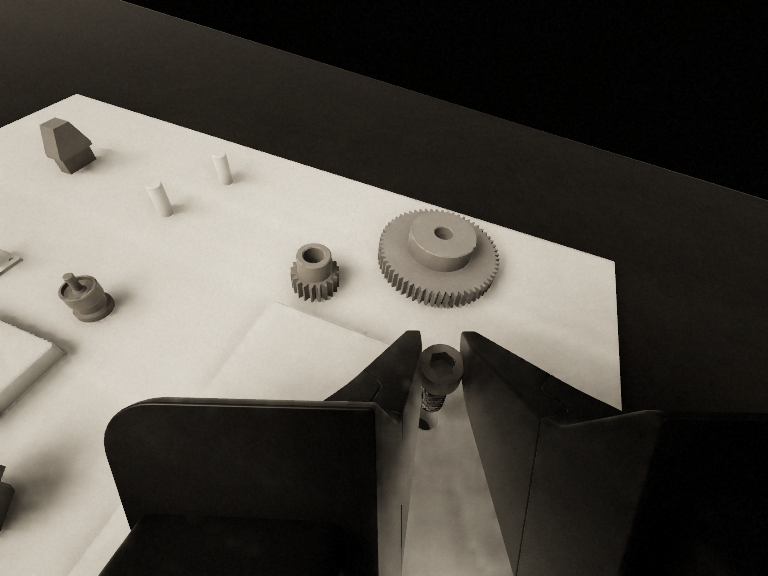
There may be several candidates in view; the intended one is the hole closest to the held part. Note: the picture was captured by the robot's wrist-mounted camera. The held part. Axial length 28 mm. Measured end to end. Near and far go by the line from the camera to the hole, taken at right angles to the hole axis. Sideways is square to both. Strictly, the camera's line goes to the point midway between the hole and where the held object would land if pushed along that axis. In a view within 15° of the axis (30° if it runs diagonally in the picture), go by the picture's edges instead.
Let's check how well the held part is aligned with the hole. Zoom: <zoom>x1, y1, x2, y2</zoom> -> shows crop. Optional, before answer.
<zoom>390, 340, 500, 450</zoom>
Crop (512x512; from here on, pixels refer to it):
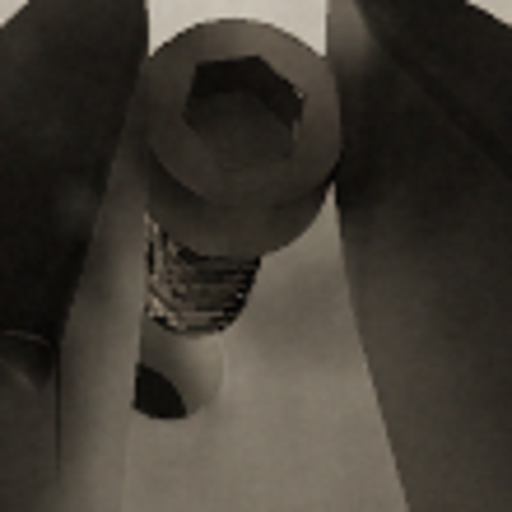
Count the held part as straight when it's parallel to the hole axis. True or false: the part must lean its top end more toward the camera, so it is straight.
False
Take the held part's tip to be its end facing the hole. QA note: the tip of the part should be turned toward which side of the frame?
Left
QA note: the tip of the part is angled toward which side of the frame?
Right
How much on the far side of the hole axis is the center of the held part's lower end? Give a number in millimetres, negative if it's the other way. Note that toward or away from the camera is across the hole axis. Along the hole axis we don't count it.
2
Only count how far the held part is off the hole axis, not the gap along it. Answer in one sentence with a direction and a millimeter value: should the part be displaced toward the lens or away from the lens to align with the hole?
It should be displaced 2 mm toward the lens.
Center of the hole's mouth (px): x=164, y=357
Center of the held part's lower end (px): x=191, y=282
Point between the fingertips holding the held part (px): x=214, y=37
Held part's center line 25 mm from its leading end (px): x=236, y=132
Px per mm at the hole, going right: 13.6
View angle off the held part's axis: 21.9°
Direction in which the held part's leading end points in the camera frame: [-0.01, 0.61, 0.79]
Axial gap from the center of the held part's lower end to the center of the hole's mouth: 9 mm
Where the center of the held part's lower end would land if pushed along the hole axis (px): x=169, y=327
